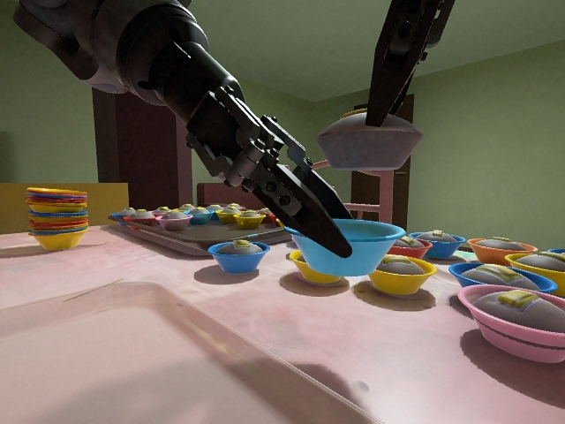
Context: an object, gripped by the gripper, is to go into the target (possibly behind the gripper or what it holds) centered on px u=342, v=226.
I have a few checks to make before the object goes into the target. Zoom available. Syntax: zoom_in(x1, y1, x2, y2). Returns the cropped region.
zoom_in(170, 30, 440, 300)
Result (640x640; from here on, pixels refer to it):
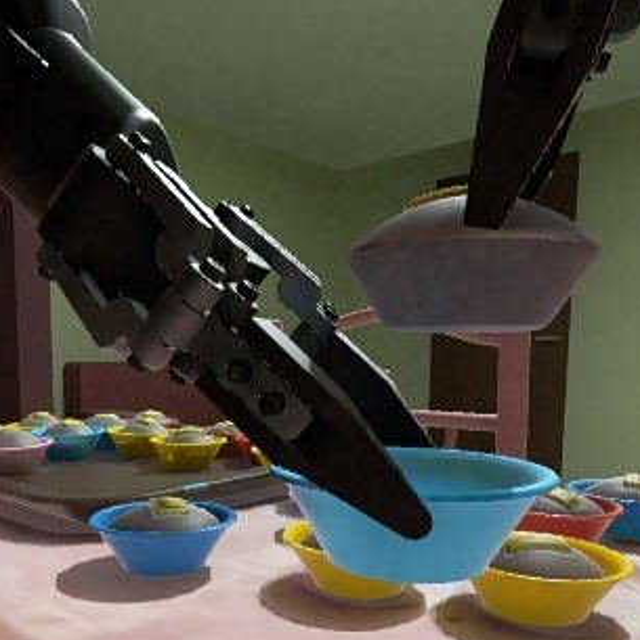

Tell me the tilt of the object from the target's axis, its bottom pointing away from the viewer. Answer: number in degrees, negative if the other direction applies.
0

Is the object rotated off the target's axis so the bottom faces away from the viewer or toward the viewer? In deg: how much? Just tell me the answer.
0°
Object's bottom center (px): x=463, y=329
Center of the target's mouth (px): x=408, y=466
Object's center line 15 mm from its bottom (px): x=465, y=272
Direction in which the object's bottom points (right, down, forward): [-0.01, 0.99, 0.11]
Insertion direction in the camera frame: [-0.01, 0.99, 0.11]
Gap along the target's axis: 37.6 mm
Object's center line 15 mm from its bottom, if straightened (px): x=465, y=272
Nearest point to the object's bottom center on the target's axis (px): x=412, y=330
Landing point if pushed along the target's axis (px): x=457, y=468
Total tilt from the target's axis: 0°
